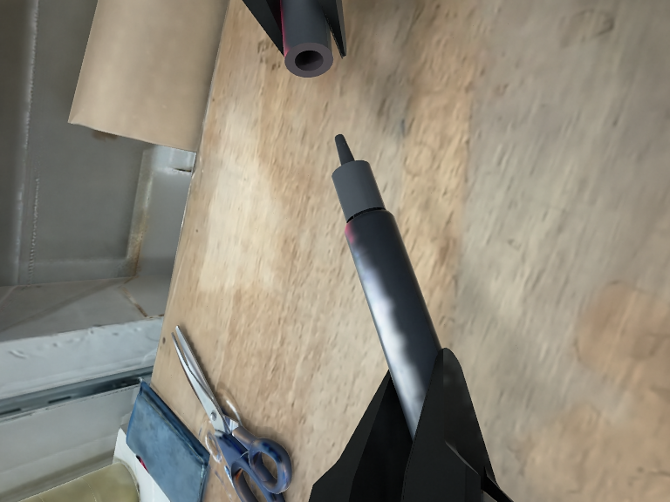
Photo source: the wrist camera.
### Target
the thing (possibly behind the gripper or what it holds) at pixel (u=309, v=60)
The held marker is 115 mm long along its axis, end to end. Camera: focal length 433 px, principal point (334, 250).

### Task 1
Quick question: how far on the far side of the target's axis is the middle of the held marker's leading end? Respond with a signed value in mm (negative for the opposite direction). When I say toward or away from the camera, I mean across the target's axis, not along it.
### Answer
1.7

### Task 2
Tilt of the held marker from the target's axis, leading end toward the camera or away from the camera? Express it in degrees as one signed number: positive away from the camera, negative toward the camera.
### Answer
1

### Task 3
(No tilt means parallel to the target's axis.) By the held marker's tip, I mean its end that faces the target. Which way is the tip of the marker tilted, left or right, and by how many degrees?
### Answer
Left, 11 degrees

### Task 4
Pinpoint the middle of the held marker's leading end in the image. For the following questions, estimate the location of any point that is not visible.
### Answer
(338, 136)

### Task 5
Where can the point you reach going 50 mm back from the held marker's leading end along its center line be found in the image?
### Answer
(392, 293)

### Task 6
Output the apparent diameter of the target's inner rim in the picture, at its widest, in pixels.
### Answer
29 px

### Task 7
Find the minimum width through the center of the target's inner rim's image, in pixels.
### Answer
20 px

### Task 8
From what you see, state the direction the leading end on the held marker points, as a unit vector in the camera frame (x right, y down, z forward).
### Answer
[-0.28, -0.91, 0.31]

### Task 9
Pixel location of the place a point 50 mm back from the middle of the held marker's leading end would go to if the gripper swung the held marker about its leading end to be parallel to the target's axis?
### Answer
(357, 300)

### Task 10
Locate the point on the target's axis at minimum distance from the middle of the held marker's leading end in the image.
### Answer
(316, 135)

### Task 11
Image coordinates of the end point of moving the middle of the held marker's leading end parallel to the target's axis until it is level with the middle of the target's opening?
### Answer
(330, 62)

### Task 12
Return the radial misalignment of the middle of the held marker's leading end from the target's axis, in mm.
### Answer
6.9 mm
